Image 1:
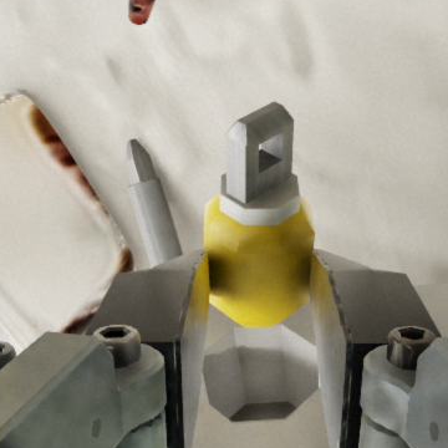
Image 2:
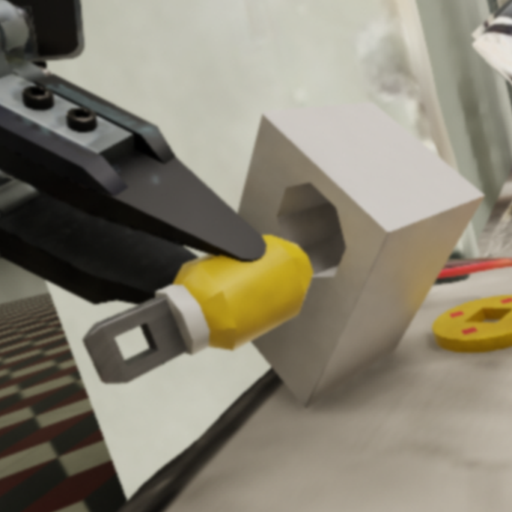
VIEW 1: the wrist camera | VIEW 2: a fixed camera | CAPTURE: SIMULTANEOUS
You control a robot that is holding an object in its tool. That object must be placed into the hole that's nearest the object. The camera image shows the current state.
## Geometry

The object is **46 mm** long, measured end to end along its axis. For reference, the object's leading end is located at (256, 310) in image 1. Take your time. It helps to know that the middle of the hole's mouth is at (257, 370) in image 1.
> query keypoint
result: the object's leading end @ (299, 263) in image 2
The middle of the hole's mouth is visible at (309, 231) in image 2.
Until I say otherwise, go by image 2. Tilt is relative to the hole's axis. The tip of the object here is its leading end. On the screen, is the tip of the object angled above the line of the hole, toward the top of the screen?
Yes

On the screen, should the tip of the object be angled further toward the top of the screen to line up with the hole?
No
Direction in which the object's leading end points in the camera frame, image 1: [0.08, 0.69, 0.72]

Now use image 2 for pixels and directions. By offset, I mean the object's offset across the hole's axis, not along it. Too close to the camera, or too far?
Too close.

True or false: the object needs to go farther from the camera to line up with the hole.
True
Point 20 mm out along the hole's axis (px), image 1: (248, 303)
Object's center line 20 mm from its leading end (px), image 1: (258, 235)
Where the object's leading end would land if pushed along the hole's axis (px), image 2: (328, 252)

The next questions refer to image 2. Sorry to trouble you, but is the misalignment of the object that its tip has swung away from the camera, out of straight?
No

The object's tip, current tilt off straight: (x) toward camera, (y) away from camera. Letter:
x
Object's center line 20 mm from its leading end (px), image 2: (225, 298)
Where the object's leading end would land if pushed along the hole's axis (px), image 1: (260, 341)
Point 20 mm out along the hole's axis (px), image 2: (243, 252)

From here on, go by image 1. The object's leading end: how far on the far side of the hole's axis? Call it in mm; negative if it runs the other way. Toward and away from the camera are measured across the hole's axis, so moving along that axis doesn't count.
8.0

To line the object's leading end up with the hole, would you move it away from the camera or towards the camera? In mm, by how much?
8.0 mm towards
